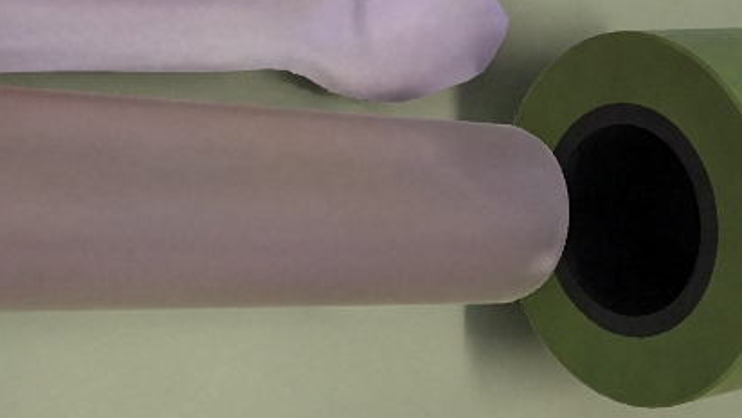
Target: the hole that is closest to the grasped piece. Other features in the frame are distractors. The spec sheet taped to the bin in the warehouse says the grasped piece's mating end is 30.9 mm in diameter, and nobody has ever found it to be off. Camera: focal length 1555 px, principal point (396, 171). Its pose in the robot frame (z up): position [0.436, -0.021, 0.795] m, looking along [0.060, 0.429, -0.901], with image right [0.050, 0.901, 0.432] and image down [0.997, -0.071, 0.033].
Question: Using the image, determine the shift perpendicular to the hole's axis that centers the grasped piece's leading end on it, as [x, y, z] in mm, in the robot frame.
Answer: [3.8, -0.1, -0.5]

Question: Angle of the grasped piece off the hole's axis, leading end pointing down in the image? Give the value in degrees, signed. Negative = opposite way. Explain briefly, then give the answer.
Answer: Leading end at (511, 214)
50 mm back along its center line: (266, 206)
If it were straight, that would be at (264, 245)
The difference has a component of 37.7 px up in the image
At about 6.67 px/mm, that's 37.7 / 6.67 = 5.7 mm
Its back end leans asin(5.7 / 50) = 7° that way, so its leading end points down in the image
Final answer: 7

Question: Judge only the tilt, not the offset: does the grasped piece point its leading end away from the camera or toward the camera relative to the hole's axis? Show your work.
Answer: If it were straight, the grasped piece would be seen about 48° from end-on
It's seen about 47° from end-on
Its back end leans 48 - 47 = 1° toward the camera, so its leading end points away from the camera
Final answer: away

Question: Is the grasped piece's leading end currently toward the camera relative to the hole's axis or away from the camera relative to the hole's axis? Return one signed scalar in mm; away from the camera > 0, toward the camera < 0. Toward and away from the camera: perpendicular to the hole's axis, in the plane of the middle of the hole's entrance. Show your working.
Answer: Leading end at (511, 214), hole at (624, 220)
Gap along the axis ≈ 27.8 mm
Pushed straight in, it lands at (625, 199)
Its miss has a component of 4.2 px toward the camera
Scale that way ≈ 4.01 px/mm
Offset = 4.2 / 4.01 = 1.0 mm
Final answer: -1.0

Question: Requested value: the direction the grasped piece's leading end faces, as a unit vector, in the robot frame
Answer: [0.12, 0.97, -0.23]

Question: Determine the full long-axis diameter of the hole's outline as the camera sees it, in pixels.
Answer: 193

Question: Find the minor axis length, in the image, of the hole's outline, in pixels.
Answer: 143

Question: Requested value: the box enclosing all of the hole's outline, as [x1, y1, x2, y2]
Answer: [555, 124, 700, 316]

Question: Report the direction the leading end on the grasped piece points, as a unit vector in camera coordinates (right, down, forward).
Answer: [0.78, 0.04, 0.63]

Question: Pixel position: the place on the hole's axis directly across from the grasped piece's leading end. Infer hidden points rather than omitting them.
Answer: (510, 236)
